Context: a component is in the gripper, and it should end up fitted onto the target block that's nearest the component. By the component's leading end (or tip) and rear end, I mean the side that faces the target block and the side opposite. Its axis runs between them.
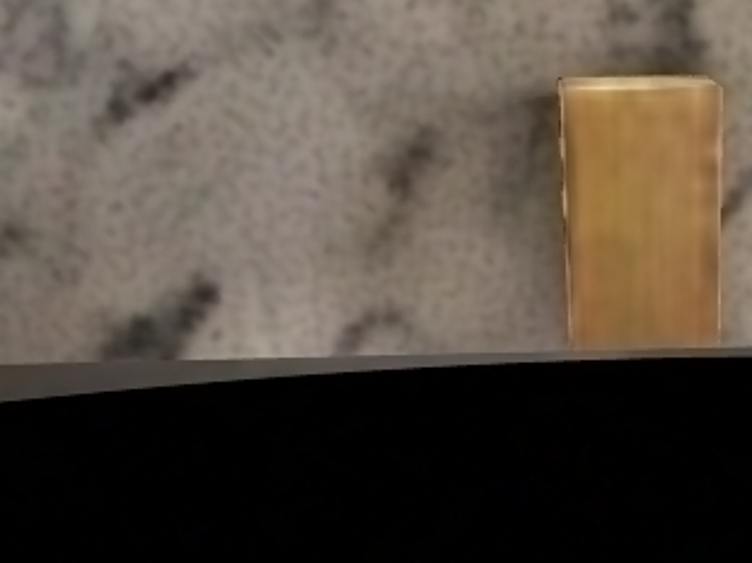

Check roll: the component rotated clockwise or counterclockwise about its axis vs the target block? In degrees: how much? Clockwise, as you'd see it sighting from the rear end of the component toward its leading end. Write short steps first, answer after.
Across its leading end, its midline runs from (567, 296) to (705, 290)
Matched to the target block, that would run from (567, 297) to (705, 289)
So it's rolled about 1° clockwise
So: Clockwise, 1°
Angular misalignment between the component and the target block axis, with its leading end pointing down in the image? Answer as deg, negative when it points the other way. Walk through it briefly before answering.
Leading end at (637, 293)
10 mm back along its center line: (643, 310)
If it were straight, that would be at (638, 296)
The difference has a component of 13.9 px down in the image
At about 5.97 px/mm, that's 13.9 / 5.97 = 2.3 mm
Its rear end leans asin(2.3 / 10) = 13° that way, so its leading end points up in the image
So: -13
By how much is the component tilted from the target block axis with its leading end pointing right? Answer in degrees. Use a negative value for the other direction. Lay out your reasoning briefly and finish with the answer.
Leading end at (637, 293)
10 mm back along its center line: (643, 310)
If it were straight, that would be at (638, 296)
The difference has a component of 4.8 px right
At about 5.97 px/mm, that's 4.8 / 5.97 = 0.8 mm
Its rear end leans asin(0.8 / 10) = 5° that way, so its leading end points left
So: -5
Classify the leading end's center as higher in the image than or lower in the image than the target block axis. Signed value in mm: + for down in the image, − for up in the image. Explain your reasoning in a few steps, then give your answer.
Leading end at (637, 293), target block at (632, 279)
Gap along the axis ≈ 12.2 mm
Pushed straight on, it lands at (635, 289)
Its miss has a component of 10.2 px down in the image
Scale that way ≈ 5.37 px/mm
Offset = 10.2 / 5.37 = 1.9 mm
So: 1.9
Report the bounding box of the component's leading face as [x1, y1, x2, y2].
[558, 75, 707, 486]
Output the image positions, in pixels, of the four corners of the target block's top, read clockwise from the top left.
(554, 75), (692, 71), (705, 471), (574, 478)
